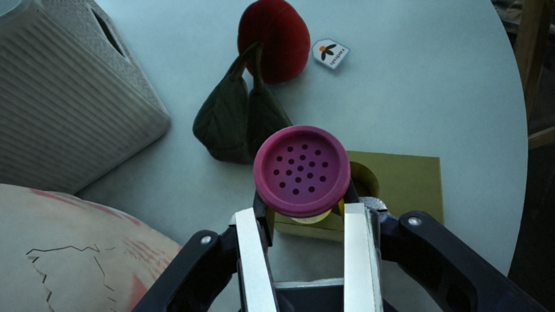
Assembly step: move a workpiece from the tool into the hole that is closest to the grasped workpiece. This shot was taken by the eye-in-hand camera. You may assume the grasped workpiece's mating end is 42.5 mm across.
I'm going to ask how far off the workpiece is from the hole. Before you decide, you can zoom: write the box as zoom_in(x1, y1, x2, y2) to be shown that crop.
zoom_in(200, 42, 470, 312)
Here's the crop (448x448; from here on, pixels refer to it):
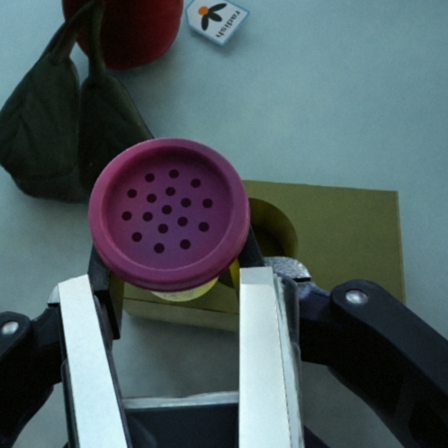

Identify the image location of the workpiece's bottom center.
(178, 257)

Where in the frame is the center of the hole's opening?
(246, 242)

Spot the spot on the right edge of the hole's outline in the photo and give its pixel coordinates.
(298, 242)

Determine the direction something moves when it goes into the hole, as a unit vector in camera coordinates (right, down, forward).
[0.17, 0.42, 0.89]

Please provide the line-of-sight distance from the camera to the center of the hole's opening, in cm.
20.8 cm

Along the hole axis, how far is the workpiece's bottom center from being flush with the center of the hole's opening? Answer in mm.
13.2 mm

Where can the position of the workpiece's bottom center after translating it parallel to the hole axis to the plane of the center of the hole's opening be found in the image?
(180, 265)

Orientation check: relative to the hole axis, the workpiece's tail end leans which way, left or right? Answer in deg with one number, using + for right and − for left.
0

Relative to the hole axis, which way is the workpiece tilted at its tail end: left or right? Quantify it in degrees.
0°

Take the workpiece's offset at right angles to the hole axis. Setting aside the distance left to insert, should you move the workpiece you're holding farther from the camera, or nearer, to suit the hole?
Farther

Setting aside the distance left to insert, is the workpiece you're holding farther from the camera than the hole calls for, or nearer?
Nearer

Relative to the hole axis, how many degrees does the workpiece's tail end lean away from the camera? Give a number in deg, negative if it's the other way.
1

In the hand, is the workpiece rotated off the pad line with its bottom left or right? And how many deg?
Right, 1°
